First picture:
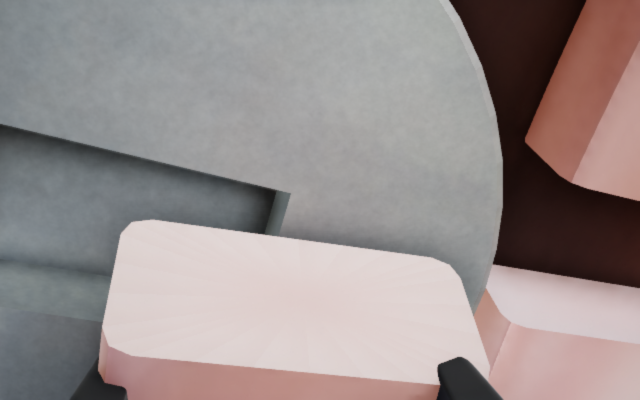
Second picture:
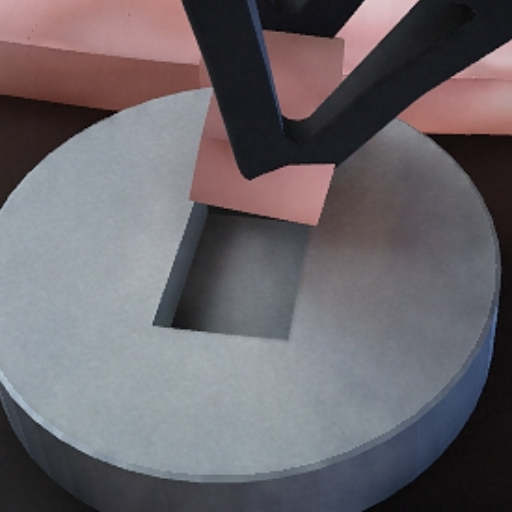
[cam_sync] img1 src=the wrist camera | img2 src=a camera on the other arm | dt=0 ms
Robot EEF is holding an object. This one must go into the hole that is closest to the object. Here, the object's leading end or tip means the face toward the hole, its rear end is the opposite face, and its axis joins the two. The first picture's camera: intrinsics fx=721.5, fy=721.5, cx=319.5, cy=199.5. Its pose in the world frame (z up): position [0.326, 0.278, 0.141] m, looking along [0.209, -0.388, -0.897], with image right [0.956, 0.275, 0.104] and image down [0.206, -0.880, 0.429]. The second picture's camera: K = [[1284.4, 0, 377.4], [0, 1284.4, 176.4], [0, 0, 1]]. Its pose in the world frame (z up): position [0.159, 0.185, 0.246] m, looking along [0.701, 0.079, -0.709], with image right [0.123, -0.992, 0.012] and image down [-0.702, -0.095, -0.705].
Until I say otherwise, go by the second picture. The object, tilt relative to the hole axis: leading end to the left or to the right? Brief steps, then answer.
Leading end at (262, 151)
10 mm back along its center line: (271, 115)
If it were straight, that would be at (260, 114)
The difference has a component of 11.4 px to the right
At about 5.09 px/mm, that's 11.4 / 5.09 = 2.2 mm
Its rear end leans asin(2.2 / 10) = 13° that way, so its leading end points to the left
Answer: Left

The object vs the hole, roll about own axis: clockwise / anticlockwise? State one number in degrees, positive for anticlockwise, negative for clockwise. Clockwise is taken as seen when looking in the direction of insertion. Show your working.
Across its leading end, its midline runs from (202, 138) to (322, 163)
Matched to the hole, that would run from (203, 135) to (321, 166)
So it's rolled about 4° anticlockwise
Answer: 4

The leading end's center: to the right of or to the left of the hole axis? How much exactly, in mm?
Right, 6.0 mm

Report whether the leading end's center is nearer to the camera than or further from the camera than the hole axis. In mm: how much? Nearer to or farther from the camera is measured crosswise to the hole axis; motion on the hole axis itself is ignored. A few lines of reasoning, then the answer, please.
The second picture: leading end at (262, 151), hole at (240, 253)
The first picture: leading end at (277, 310), hole at (116, 243)
Let g be the gap along the axis, d the offset away from the second picture's camera, and s the offset to the right in the second picture
s ≈ 6.0 mm
In the second picture it looks 20.1 mm out along the axis: 0.67 g + 0.75 d - 0.01 s = 20.1
In the first picture it looks 21.1 mm across the axis (right is positive): 0.94 d + 0.34 s = 21.1
Solving: g = 7.4 mm, d = 20.3 mm
Answer: Further, 20.3 mm
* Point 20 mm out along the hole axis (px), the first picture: (87, 336)
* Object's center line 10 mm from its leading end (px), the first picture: (280, 375)
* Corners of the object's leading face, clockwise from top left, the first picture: (128, 216), (452, 254), (393, 383), (115, 361)
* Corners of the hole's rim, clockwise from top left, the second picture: (199, 175), (321, 187), (287, 341), (151, 326)
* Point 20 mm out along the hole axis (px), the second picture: (233, 181)
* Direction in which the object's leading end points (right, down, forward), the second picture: [-0.24, 0.70, 0.68]
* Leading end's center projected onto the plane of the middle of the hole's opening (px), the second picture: (264, 177)
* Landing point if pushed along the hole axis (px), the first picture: (274, 278)
